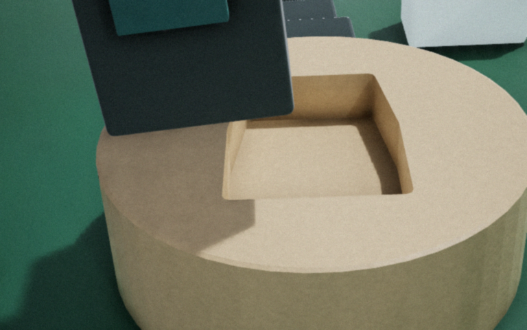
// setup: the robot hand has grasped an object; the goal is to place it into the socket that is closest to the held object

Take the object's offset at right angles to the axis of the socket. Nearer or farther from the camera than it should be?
nearer
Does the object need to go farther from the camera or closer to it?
Farther from the camera, by 4.3 mm.
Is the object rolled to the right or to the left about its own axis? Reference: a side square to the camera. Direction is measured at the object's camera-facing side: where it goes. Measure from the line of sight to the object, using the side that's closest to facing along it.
left
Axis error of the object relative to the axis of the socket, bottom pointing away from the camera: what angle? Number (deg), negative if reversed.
1
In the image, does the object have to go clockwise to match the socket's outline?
Yes.
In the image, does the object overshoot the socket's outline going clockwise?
No.
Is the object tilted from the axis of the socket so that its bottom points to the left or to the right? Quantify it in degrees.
right, 5°
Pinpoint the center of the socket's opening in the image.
(313,130)
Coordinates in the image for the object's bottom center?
(204,65)
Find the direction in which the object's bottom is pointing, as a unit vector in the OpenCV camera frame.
[0.13, 0.81, 0.57]
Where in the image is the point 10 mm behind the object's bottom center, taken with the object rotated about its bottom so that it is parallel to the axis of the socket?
(200,31)
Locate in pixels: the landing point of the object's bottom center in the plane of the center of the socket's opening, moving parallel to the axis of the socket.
(211,143)
